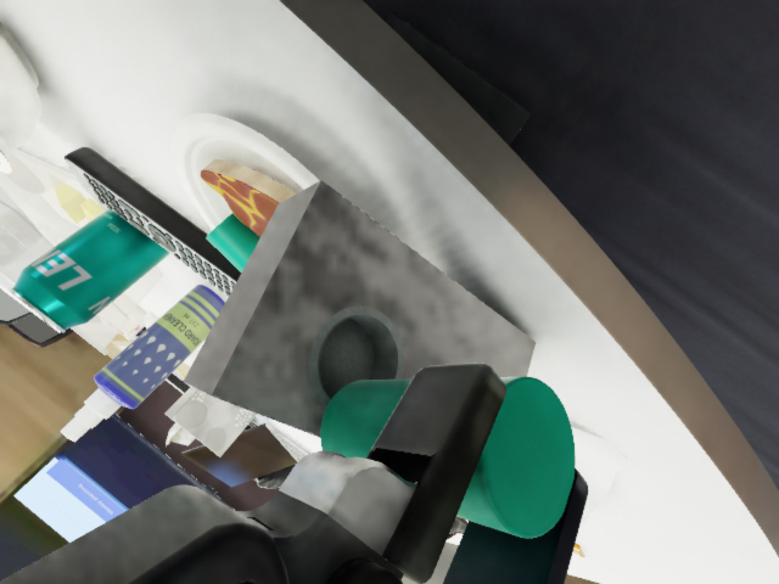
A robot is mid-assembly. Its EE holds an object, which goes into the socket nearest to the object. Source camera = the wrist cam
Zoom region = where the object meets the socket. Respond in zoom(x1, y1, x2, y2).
zoom(210, 184, 610, 584)
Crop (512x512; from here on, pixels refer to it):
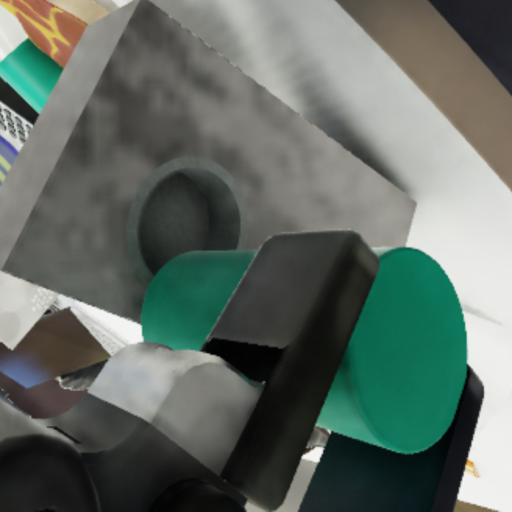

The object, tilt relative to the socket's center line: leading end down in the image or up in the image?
Down
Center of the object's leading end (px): (196, 314)
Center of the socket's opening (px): (192, 228)
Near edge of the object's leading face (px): (141, 304)
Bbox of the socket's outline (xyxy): [138, 167, 240, 289]
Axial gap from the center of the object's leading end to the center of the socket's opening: 9.7 mm
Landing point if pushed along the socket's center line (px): (174, 307)
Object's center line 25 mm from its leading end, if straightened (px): (264, 339)
